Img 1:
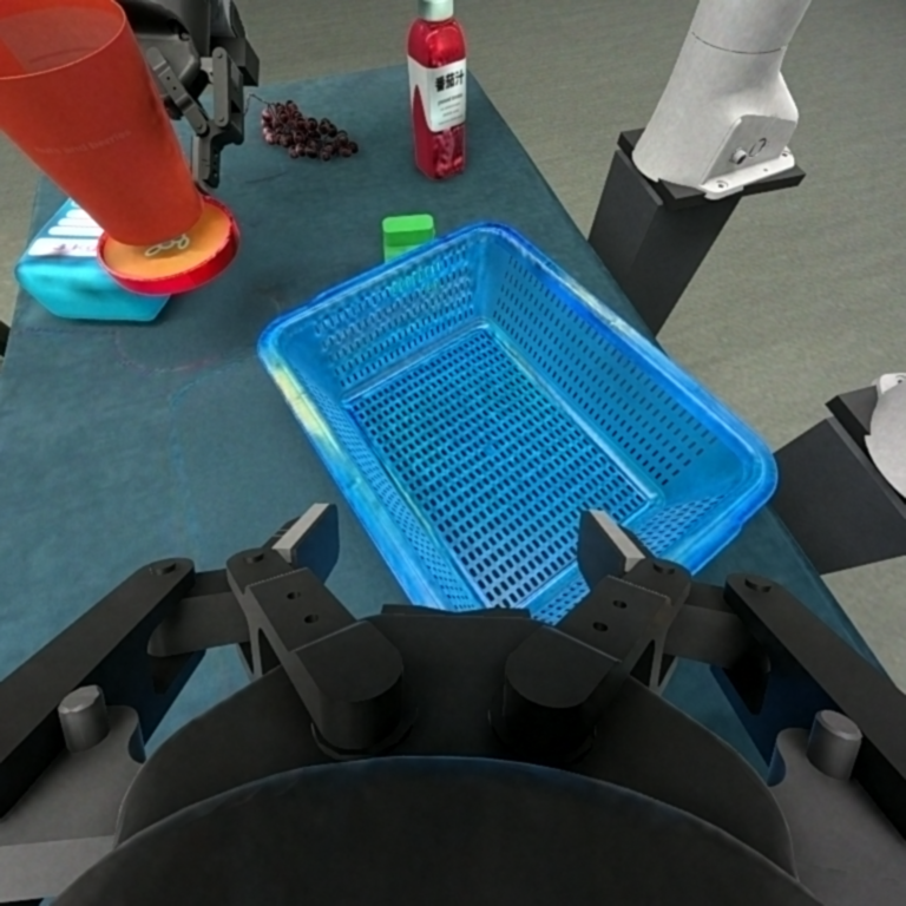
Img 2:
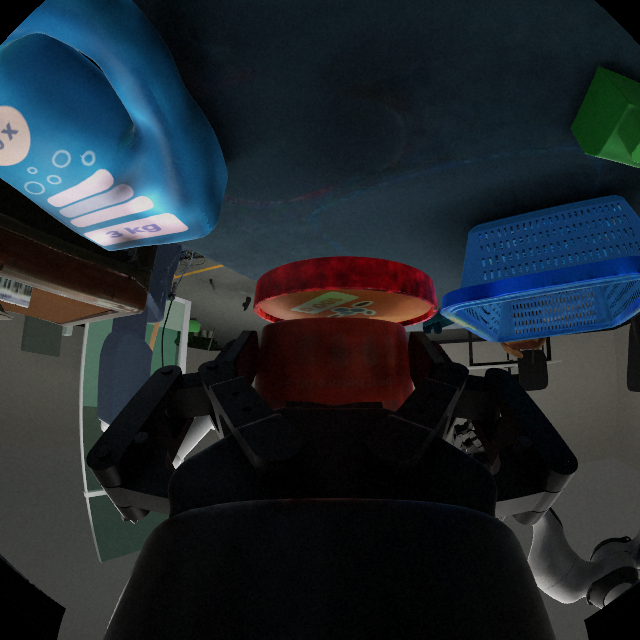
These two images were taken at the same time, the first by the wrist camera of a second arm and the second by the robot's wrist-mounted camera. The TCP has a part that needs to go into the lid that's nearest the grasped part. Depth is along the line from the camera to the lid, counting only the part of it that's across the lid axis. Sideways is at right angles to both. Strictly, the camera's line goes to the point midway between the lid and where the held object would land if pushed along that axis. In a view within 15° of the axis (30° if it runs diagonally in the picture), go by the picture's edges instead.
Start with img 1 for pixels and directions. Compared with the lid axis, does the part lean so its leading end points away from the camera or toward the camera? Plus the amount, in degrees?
away, 2 degrees

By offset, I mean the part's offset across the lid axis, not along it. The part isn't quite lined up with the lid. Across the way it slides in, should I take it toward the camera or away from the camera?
toward

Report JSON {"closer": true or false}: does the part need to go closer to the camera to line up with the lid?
{"closer": true}
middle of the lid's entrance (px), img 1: (165, 234)
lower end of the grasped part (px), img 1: (155, 213)
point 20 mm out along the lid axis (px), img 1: (150, 212)
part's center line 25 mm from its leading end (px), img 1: (135, 185)
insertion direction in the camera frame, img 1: [0.01, 0.45, 0.89]
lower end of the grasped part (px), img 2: (333, 329)
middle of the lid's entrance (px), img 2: (345, 316)
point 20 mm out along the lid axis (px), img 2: (345, 347)
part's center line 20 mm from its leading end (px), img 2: (333, 363)
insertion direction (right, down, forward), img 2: [0.02, -0.98, 0.20]
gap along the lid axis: 11 mm
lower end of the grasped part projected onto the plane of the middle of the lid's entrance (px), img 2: (334, 311)
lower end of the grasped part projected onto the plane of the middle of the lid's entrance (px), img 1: (163, 225)

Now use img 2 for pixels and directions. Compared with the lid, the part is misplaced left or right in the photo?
Left

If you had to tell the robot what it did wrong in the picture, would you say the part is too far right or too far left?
I'd say it's too far left.

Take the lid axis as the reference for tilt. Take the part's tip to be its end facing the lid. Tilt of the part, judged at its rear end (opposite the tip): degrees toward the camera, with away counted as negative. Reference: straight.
-2°

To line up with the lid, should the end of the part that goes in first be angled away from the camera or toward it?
away
